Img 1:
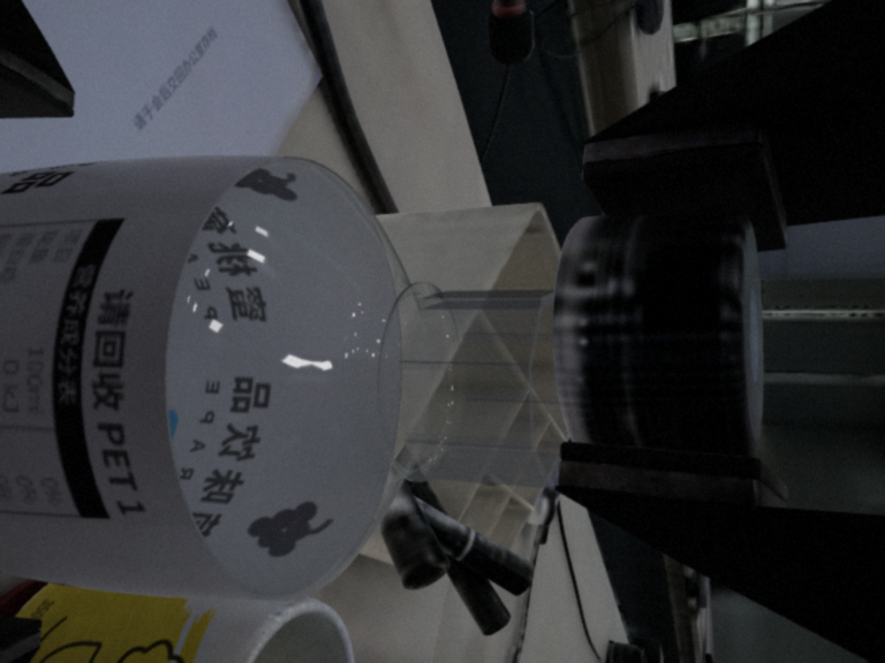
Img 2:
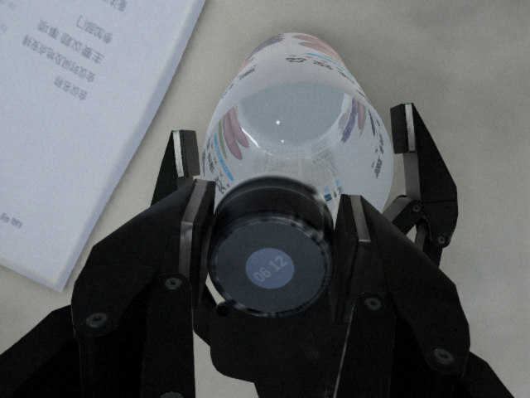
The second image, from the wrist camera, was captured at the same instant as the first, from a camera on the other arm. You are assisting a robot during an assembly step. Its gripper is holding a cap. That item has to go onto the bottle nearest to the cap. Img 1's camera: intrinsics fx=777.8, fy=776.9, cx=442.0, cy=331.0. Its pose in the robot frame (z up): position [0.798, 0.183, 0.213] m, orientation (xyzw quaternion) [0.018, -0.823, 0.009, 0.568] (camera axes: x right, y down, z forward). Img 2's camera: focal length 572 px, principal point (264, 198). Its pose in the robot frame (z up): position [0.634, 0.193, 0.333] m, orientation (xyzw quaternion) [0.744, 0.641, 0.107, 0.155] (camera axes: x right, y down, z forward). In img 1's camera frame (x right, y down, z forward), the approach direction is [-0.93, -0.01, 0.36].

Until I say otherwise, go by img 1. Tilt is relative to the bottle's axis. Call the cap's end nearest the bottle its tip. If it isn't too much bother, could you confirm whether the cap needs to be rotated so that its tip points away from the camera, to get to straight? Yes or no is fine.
No

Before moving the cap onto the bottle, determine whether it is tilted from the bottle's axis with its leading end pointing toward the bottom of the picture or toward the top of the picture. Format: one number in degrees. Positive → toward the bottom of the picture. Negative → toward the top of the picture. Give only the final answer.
1.4

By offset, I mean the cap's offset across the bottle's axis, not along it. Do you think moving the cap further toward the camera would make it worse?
No

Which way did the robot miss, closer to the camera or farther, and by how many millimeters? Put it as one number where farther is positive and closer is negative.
+2 mm
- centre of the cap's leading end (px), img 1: (590, 338)
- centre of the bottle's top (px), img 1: (553, 385)
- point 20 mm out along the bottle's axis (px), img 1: (713, 390)
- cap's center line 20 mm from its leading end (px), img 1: (752, 335)
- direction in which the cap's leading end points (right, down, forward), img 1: [-0.90, 0.02, 0.45]
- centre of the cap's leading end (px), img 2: (273, 225)
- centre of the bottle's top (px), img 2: (297, 222)
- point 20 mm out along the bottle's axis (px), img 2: (298, 255)
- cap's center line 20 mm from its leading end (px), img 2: (270, 268)
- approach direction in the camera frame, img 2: [0.04, -0.37, 0.93]
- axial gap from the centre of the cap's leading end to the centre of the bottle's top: 4 mm
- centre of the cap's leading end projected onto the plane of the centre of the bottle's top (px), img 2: (273, 219)
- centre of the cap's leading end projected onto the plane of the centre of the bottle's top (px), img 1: (556, 338)
